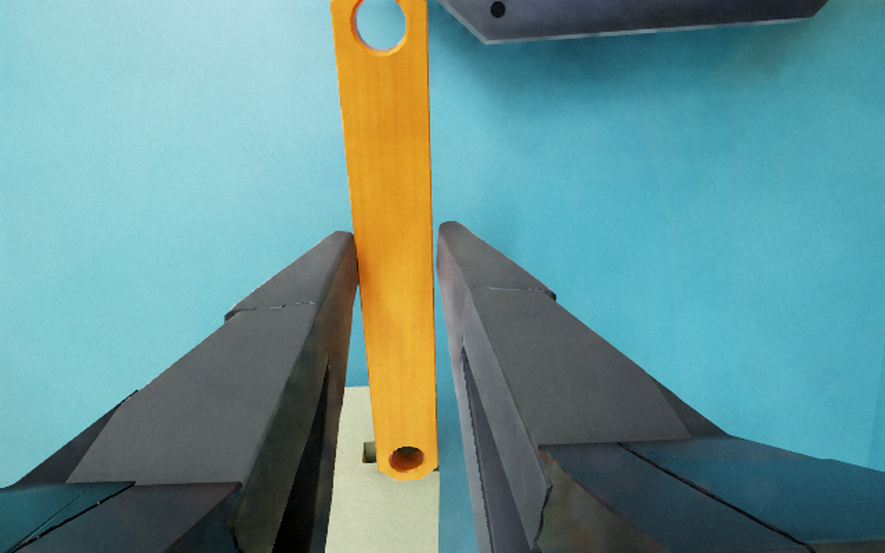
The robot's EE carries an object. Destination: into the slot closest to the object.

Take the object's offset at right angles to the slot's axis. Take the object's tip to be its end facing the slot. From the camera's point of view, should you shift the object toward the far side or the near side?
The far side

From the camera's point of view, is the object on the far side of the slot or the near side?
The near side

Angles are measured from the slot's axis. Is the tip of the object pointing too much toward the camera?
Yes

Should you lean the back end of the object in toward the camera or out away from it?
toward

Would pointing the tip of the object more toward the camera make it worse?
Yes

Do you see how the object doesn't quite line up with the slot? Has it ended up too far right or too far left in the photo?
It's ended up too far right.

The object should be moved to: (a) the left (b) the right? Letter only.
a
